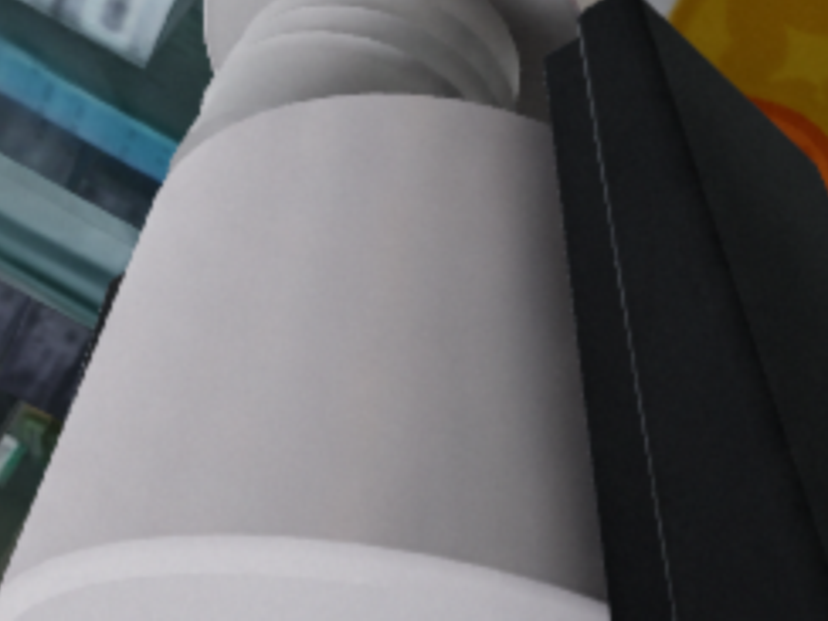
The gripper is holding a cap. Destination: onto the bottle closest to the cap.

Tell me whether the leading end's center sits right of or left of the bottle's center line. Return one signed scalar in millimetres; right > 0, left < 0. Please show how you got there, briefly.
Leading end at [416, 288], bottle at [317, 235]
Gap along the axis ≈ 3.8 mm
Pushed straight on, it lands at [427, 250]
Its miss has a component of 108.8 px right
Scale that way ≈ 12.81 px/mm
Offset = 108.8 / 12.81 = 8.5 mm
Final answer: 8.5

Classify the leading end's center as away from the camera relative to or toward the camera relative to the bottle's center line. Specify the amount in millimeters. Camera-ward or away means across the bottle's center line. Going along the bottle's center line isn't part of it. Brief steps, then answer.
Leading end at [416, 288], bottle at [317, 235]
Gap along the axis ≈ 3.8 mm
Pushed straight on, it lands at [427, 250]
Its miss has a component of 25.5 px toward the camera
Scale that way ≈ 8.69 px/mm
Offset = 25.5 / 8.69 = 2.9 mm
Final answer: toward, 2.9 mm

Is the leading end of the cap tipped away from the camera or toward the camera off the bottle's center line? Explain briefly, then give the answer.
If it were straight, the cap would be seen about 51° from end-on
It's seen about 56° from end-on
Its tail end leans 56 - 51 = 5° away from the camera, so its leading end points toward the camera
Final answer: toward

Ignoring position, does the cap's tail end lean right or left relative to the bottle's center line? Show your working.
Leading end at [416, 288]
20 mm back along its center line: [382, 591]
If it were straight, that would be at [337, 564]
The difference has a component of 53.3 px right
At about 17.88 px/mm, that's 53.3 / 17.88 = 3.0 mm
Its tail end leans asin(3.0 / 20) = 9° that way, so its leading end points left
Final answer: right

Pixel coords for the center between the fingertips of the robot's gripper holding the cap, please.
[427, 234]
